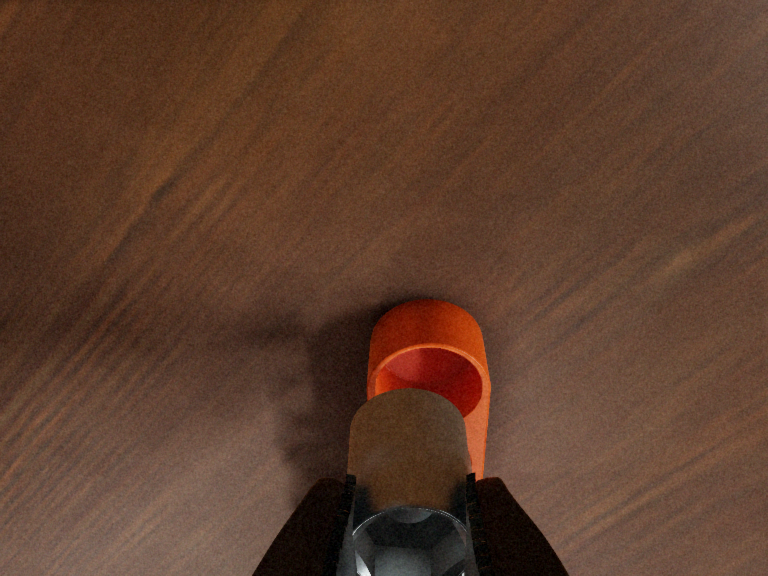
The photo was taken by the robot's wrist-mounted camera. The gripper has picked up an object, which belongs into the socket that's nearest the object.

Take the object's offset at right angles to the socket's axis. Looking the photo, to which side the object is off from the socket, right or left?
Left
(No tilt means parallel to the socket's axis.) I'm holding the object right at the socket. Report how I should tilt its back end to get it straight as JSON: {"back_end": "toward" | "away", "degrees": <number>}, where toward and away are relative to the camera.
{"back_end": "away", "degrees": 3}
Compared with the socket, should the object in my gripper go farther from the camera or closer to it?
It should go farther from the camera.
